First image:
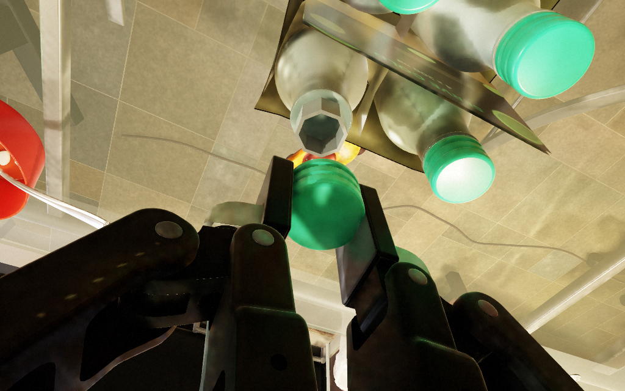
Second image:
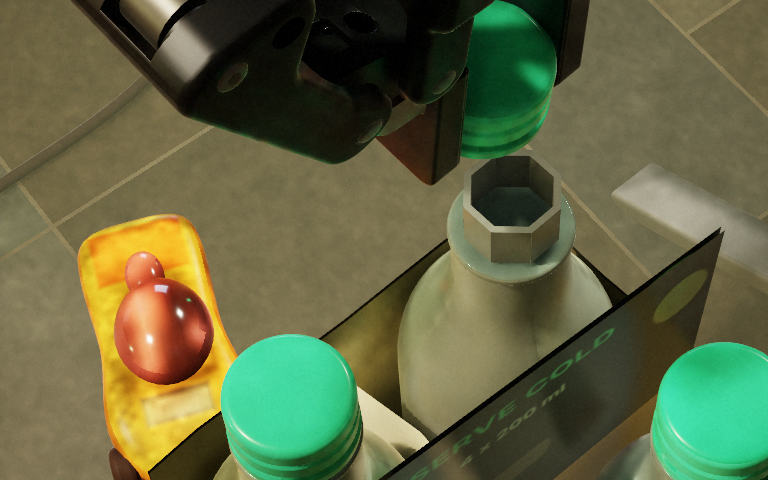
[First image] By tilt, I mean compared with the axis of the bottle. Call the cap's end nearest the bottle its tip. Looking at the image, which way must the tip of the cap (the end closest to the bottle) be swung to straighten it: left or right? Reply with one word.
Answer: right

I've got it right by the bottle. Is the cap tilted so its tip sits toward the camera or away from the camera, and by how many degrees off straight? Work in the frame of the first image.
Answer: Tip away from the camera, 7°

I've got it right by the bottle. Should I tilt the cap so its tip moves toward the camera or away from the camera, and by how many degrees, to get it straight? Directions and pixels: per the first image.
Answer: Tip toward the camera, 7°

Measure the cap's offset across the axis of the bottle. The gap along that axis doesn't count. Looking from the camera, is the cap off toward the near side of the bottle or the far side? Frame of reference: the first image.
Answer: Far side

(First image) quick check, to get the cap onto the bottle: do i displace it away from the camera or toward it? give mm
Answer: toward the camera, 7 mm

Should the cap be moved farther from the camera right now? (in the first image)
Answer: No
